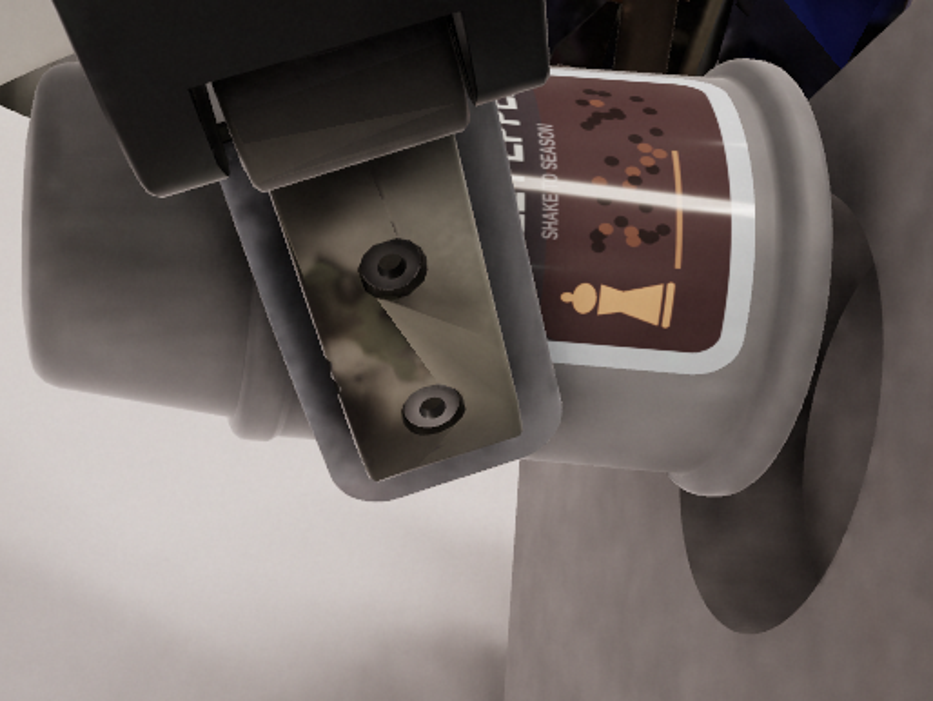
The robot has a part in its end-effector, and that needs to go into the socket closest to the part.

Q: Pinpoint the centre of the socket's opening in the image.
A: (767, 412)
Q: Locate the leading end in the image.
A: (739, 283)
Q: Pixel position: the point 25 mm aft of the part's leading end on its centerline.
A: (509, 265)
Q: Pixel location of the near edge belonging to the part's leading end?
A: (834, 290)
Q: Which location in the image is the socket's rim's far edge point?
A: (687, 391)
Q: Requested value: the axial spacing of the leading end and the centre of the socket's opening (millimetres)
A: 3
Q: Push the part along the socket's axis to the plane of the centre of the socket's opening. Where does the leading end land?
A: (767, 288)
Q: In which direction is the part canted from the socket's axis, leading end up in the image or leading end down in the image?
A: Up
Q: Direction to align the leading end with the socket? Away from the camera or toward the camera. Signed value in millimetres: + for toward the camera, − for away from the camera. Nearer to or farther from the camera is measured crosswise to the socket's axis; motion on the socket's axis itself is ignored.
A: 6
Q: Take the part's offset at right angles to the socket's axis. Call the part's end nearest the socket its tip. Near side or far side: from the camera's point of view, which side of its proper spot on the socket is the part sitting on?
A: Far side
